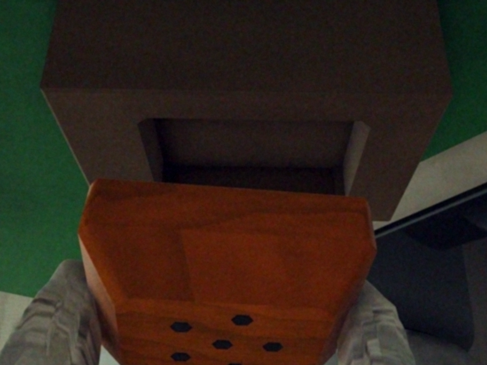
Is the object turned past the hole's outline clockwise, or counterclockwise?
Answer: clockwise
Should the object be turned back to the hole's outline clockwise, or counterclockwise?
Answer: counterclockwise
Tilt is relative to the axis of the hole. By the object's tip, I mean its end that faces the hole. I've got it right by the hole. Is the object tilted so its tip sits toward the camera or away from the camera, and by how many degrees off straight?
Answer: Tip away from the camera, 15°
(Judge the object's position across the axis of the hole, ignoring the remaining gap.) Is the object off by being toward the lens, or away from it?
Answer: Toward the lens, 12 mm.
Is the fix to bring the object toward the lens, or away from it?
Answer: Away from the lens, 12 mm.
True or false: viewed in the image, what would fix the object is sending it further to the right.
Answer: True
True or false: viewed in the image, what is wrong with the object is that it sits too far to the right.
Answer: False
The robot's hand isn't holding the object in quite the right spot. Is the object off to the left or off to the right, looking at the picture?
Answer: It's off to the left.
